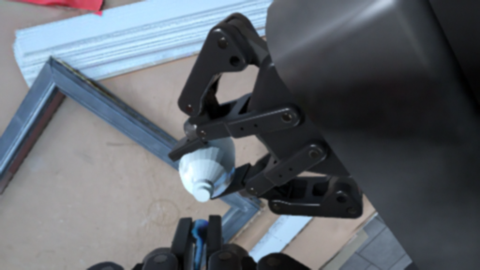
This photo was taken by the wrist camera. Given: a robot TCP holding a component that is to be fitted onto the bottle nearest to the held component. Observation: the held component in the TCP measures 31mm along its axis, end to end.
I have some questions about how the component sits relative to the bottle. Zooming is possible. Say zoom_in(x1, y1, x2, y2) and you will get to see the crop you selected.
zoom_in(120, 130, 260, 270)
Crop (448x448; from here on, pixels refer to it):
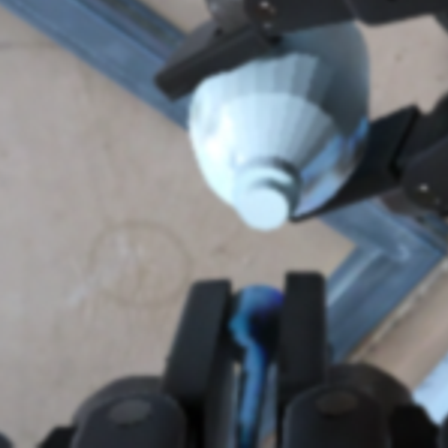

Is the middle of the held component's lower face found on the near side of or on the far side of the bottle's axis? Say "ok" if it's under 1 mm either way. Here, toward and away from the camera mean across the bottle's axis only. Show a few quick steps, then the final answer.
Leading end at (259, 319), bottle at (264, 209)
Gap along the axis ≈ 20.0 mm
Pushed straight on, it lands at (267, 251)
Its miss has a component of 41.3 px to the far side
Scale that way ≈ 4.6 px/mm
Offset = 41.3 / 4.6 = 9.0 mm
Answer: far side

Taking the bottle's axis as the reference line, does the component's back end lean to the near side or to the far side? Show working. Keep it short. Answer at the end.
If it were straight, the component would be seen about 38° from end-on
It's seen about 34° from end-on
Its back end leans 38 - 34 = 4° to the near side, so its leading end points to the far side
Answer: near side
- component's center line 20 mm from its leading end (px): (248, 396)
